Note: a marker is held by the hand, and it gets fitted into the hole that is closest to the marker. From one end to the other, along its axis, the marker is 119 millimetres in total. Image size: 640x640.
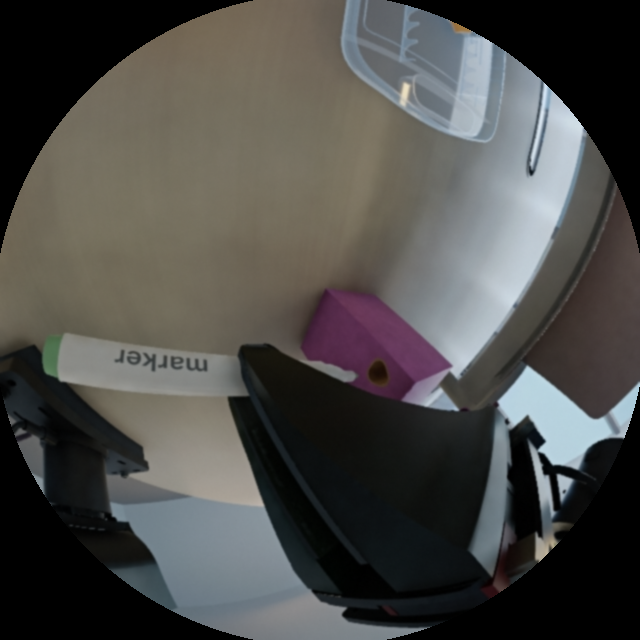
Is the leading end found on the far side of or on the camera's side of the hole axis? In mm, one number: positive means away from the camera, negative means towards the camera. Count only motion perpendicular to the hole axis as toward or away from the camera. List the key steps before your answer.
Leading end at [357, 375], hole at [378, 373]
Gap along the axis ≈ 14.3 mm
Pushed straight in, it lands at [376, 371]
Its miss has a component of 1.0 px away from the camera
Scale that way ≈ 1.45 px/mm
Offset = 1.0 / 1.45 = 0.7 mm
Answer: 0.7

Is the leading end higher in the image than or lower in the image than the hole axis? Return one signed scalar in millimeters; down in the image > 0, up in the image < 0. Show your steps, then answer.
Leading end at [357, 375], hole at [378, 373]
Gap along the axis ≈ 14.3 mm
Pushed straight in, it lands at [376, 371]
Its miss has a component of 2.3 px up in the image
Scale that way ≈ 1.89 px/mm
Offset = 2.3 / 1.89 = 1.2 mm
Answer: -1.2

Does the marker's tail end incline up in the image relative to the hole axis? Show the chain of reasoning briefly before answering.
Leading end at [357, 375]
50 mm back along its center line: [264, 377]
If it were straight, that would be at [258, 393]
The difference has a component of 13.8 px up in the image
At about 2.87 px/mm, that's 13.8 / 2.87 = 4.8 mm
Its tail end leans asin(4.8 / 50) = 6° that way, so its leading end points down in the image
Answer: Yes

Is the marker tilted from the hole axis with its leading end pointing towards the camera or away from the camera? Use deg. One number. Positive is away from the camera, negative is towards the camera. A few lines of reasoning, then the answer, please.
If it were straight, the marker would be seen about 45° from end-on
It's seen about 38° from end-on
Its tail end leans 45 - 38 = 7° towards the camera, so its leading end points away from the camera
Answer: 7
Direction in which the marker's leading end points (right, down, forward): [0.73, 0.15, 0.66]
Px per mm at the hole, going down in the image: 1.9
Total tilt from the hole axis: 10°
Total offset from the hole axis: 1.4 mm
